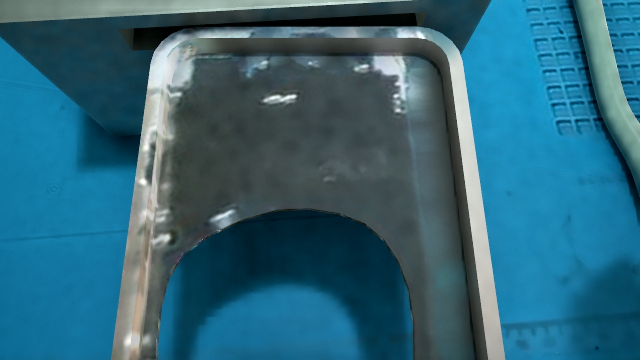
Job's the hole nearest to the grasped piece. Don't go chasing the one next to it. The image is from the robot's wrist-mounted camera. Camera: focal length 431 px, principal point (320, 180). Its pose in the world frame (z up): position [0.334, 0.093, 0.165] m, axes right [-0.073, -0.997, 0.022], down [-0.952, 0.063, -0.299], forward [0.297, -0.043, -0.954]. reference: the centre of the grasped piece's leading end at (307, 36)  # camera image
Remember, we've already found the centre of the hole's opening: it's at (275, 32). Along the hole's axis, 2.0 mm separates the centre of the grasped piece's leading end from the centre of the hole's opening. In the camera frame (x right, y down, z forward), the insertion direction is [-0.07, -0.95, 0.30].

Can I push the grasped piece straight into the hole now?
Not yet. Swing the grasped piece's rear end 3 degrees to the right, pivoting on its leading end. Move the grasped piece 8.7 mm to the left. Then guide it straight in.
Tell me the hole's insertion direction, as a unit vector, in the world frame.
[1.00, 0.00, 0.00]
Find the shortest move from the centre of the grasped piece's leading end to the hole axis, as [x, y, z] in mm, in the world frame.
[0.0, 8.7, -0.1]
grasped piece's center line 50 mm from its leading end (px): (308, 215)
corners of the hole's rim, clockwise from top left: (117, 29), (426, 12), (418, 34), (132, 50)
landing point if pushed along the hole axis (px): (307, 30)
